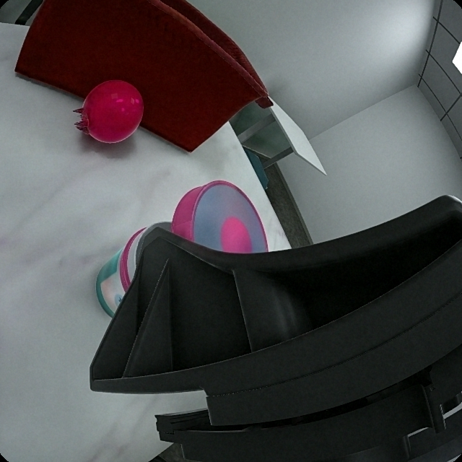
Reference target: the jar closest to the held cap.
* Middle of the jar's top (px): [178, 266]
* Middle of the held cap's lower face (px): [220, 246]
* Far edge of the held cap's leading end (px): [249, 233]
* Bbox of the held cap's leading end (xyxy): [170, 186, 253, 310]
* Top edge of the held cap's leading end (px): [201, 186]
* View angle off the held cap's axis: 52°
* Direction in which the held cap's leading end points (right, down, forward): [-0.80, 0.22, 0.56]
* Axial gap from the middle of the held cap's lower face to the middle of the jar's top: 3.95 cm
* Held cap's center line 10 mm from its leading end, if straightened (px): [233, 240]
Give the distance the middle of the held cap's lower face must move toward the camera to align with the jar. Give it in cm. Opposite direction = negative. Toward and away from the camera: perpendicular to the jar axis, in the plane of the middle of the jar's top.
0.07
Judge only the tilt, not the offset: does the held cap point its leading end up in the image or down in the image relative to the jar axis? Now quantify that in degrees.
Up, 10°
